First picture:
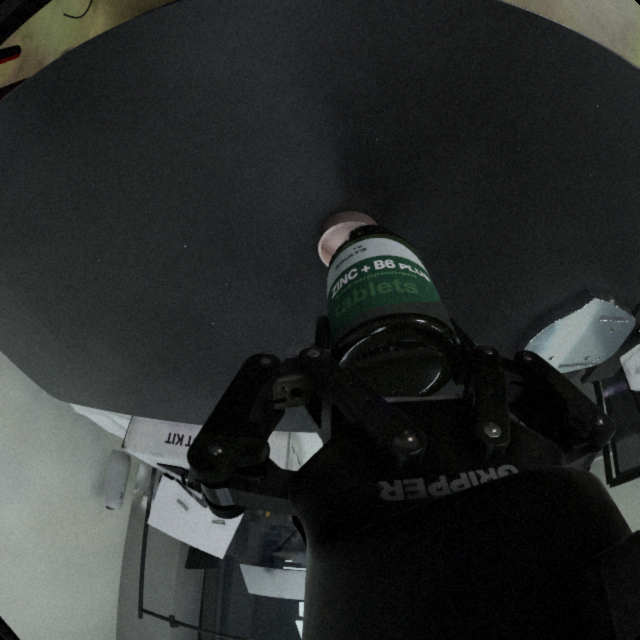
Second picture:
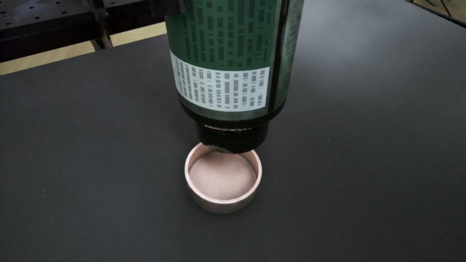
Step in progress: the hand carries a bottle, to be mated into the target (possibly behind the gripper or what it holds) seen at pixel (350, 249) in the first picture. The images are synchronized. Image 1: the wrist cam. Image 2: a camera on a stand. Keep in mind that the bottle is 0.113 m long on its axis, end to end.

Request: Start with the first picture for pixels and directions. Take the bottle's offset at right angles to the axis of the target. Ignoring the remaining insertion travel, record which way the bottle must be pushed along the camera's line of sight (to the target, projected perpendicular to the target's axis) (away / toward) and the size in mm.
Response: Away, 10.2 mm

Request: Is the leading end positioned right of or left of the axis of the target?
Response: right

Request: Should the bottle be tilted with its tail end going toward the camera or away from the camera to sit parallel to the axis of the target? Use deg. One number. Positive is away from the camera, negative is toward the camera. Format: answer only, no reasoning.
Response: 9

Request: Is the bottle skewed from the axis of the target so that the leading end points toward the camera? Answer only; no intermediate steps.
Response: no

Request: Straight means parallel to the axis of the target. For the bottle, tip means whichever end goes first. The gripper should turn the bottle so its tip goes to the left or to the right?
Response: So the tip goes to the right.

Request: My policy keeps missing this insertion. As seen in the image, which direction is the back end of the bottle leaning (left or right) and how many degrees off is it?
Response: Right, 2 degrees
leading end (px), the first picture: [370, 254]
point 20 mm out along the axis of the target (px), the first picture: [351, 265]
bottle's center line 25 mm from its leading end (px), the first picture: [374, 271]
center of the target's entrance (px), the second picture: [223, 166]
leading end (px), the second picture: [232, 128]
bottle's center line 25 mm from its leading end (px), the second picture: [232, 97]
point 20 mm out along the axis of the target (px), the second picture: [225, 150]
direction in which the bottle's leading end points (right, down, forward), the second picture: [-0.01, 0.74, 0.67]
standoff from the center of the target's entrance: 21.4 mm
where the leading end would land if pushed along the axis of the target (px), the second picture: [230, 146]
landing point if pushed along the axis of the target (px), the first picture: [367, 237]
